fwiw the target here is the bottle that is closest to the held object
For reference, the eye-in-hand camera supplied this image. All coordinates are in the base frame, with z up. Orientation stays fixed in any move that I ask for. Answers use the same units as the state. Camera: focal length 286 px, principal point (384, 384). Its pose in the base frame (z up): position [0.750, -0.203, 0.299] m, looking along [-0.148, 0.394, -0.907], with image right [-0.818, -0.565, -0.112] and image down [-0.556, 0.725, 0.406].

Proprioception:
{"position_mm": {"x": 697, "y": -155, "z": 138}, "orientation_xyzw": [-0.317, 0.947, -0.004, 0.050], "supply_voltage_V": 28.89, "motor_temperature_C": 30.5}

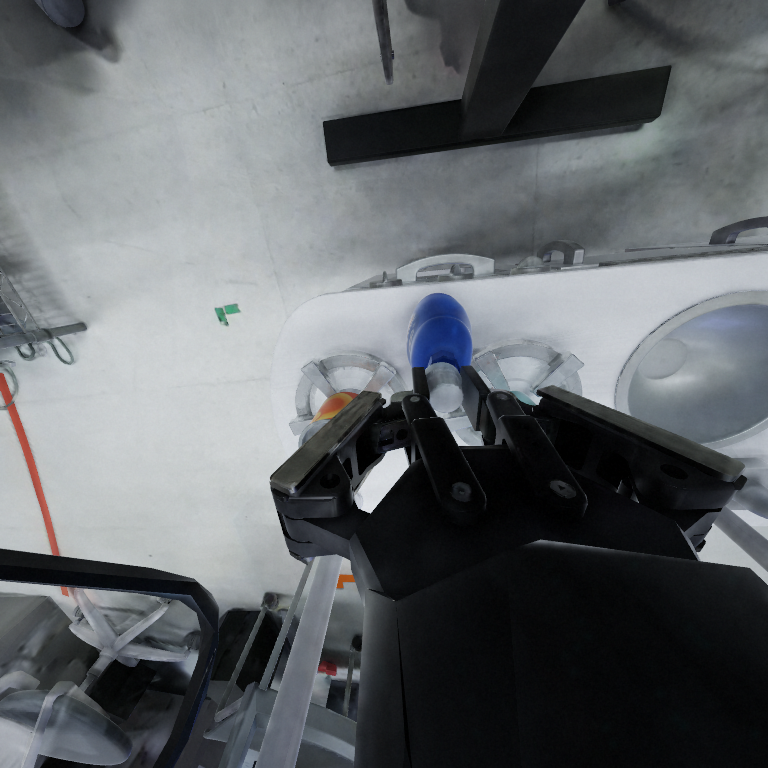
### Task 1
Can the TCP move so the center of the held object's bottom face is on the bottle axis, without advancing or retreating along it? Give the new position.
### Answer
{"x": 698, "y": -161, "z": 138}
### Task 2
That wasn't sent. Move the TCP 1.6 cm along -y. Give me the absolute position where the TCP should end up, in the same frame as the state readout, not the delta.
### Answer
{"x": 697, "y": -171, "z": 138}
